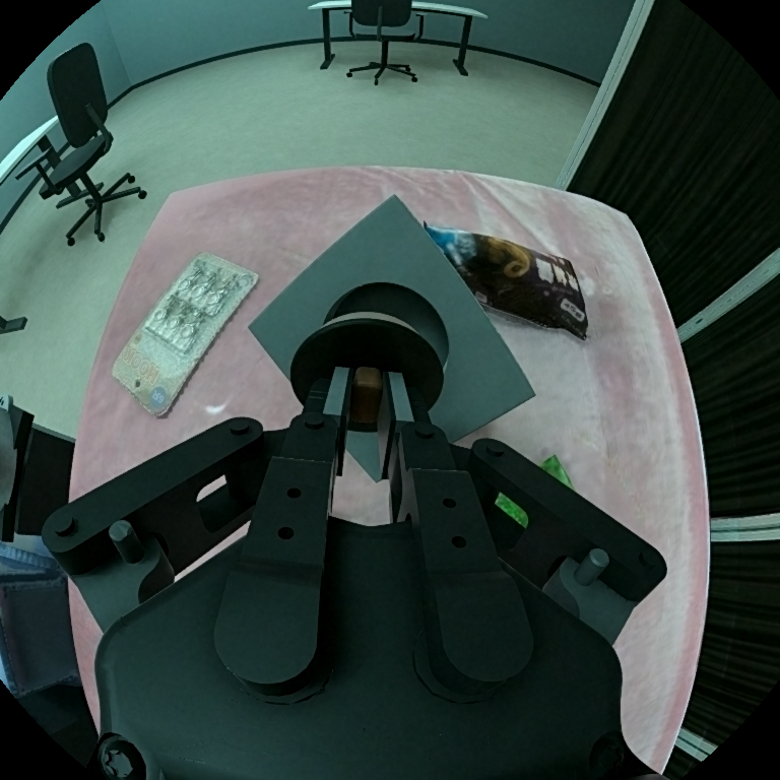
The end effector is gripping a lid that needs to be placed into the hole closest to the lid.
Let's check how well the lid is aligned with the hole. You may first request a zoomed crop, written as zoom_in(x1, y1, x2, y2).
zoom_in(270, 240, 490, 460)
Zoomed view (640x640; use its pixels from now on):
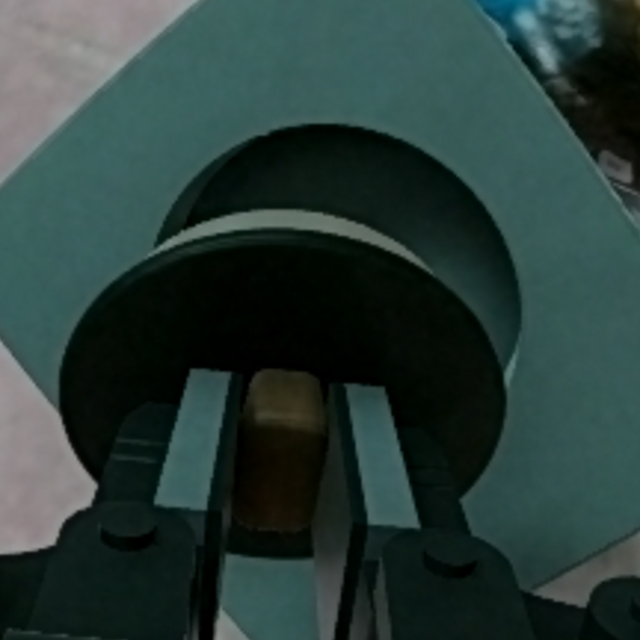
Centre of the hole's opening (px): [326, 316]
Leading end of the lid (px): [284, 358]
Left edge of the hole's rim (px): [146, 309]
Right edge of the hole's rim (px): [521, 328]
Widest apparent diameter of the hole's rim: 382 px
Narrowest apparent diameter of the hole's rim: 358 px
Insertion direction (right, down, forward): [0.19, -0.38, 0.91]
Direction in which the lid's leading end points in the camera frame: [-0.01, -0.72, 0.70]
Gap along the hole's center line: 26.5 mm
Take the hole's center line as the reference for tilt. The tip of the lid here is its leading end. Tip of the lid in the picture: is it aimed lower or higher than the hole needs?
higher
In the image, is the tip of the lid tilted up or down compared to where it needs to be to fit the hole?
up
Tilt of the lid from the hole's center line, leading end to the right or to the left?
Left
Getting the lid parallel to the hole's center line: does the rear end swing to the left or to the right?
Left
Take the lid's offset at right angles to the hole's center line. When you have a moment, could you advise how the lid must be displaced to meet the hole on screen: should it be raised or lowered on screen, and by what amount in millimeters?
Lowered, 1.1 mm
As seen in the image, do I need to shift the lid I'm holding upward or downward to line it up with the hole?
downward
